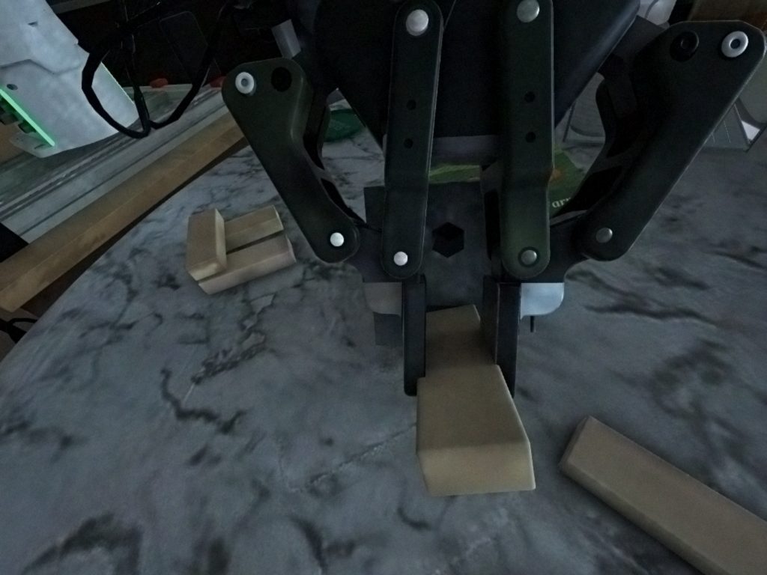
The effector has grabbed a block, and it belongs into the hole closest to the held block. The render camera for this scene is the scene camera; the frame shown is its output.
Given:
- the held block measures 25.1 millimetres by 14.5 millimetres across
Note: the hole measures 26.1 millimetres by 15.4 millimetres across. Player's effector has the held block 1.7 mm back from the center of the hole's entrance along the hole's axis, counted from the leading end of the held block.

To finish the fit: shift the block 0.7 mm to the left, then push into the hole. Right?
Not yet. Tilt the block's back end 6.4° to the left, pivoting on its leading end. Roll it 10.6° clockwise, as seen from its back end. Then make that move, and slide it straight in.

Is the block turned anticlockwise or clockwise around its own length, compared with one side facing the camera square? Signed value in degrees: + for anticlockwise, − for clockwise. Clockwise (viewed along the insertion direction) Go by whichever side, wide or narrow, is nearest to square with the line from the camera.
1.2

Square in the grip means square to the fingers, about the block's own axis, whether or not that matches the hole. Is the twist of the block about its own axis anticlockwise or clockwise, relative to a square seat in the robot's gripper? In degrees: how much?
11.9° anticlockwise

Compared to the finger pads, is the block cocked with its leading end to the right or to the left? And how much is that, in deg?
0.3° right
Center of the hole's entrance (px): (447, 321)
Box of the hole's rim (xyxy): [418, 304, 477, 337]
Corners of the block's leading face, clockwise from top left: (418, 313), (474, 303), (479, 332), (424, 341)
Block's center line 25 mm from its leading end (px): (454, 352)
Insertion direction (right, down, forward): [0.22, -0.33, 0.92]
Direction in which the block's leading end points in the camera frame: [0.11, -0.35, 0.93]
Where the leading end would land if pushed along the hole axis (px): (448, 321)
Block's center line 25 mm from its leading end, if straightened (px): (446, 351)
